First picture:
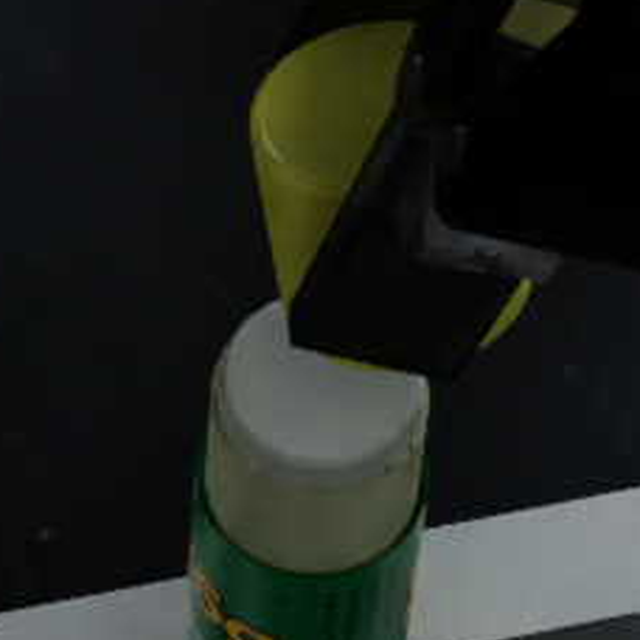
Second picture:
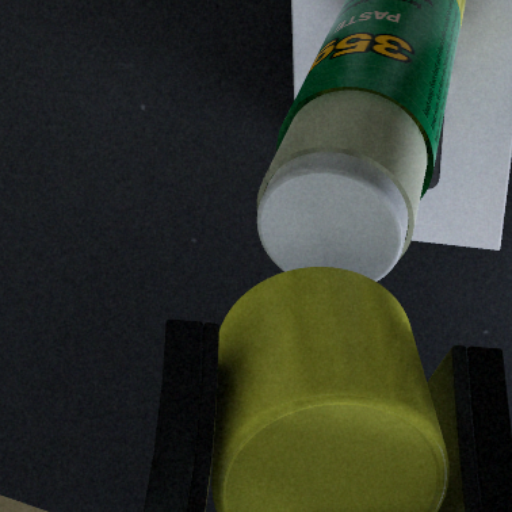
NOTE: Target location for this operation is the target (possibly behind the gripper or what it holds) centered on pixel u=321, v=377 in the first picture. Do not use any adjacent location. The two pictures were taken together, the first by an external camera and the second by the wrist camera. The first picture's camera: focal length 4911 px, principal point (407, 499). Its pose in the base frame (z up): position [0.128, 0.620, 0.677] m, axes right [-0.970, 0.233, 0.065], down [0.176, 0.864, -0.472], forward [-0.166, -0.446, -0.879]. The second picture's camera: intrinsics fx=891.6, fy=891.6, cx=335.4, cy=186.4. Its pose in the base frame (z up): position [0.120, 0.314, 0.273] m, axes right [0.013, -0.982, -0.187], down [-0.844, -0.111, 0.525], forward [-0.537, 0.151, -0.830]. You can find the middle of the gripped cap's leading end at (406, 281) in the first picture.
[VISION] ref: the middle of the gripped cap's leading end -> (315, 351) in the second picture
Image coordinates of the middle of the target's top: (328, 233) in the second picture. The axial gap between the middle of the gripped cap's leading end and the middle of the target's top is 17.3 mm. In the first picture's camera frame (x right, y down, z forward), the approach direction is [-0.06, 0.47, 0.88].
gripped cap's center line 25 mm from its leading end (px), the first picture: (380, 130)
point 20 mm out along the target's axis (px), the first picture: (330, 294)
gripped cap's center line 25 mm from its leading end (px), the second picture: (329, 466)
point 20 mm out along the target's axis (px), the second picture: (301, 311)
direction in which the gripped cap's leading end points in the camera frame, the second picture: [-0.10, -0.43, 0.90]
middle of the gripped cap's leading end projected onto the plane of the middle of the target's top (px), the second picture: (336, 281)
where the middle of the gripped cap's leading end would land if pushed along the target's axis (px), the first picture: (397, 353)

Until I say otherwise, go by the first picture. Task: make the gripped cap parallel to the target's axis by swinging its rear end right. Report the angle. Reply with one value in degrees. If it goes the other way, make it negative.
12

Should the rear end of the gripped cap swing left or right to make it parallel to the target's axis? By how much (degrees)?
right, 12°

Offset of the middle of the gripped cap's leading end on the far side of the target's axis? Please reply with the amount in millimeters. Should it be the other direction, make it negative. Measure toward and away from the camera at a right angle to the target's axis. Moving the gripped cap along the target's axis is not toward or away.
5

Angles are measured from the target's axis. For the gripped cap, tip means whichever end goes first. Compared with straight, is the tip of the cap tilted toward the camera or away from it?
The tip is tilted 13° toward the camera.

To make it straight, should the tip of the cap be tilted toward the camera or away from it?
The tip should be tilted 13° away from the camera.

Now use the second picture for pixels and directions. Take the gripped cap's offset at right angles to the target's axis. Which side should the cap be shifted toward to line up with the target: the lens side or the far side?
the lens side

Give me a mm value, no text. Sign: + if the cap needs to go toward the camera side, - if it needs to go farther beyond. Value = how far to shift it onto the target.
9
